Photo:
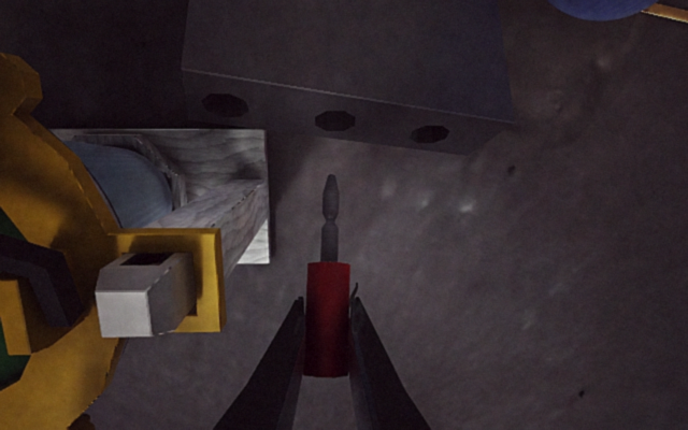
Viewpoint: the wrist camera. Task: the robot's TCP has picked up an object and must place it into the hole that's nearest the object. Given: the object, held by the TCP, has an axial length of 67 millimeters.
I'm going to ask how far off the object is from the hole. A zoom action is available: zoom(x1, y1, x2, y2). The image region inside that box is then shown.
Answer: zoom(190, 50, 480, 340)
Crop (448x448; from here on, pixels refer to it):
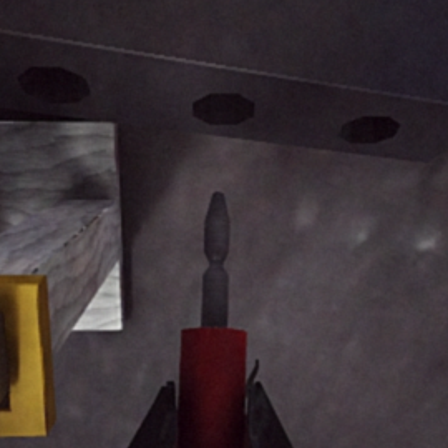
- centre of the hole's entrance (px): (223,110)
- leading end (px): (218,193)
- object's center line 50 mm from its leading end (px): (211,415)
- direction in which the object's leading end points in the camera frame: [0.02, -0.97, 0.26]
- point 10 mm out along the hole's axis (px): (223,147)
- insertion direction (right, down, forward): [-0.01, -0.96, 0.27]
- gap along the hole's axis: 22 mm
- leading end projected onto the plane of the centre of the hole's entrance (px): (218,107)
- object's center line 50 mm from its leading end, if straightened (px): (218,415)
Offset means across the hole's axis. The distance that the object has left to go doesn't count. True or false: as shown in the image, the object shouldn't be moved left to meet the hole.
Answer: True
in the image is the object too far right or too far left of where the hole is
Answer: too far left
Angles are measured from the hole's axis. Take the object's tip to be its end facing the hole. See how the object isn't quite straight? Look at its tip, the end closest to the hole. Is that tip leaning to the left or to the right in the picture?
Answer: Right
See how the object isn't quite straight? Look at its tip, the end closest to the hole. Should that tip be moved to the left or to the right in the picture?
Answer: Left
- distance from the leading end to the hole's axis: 2 mm
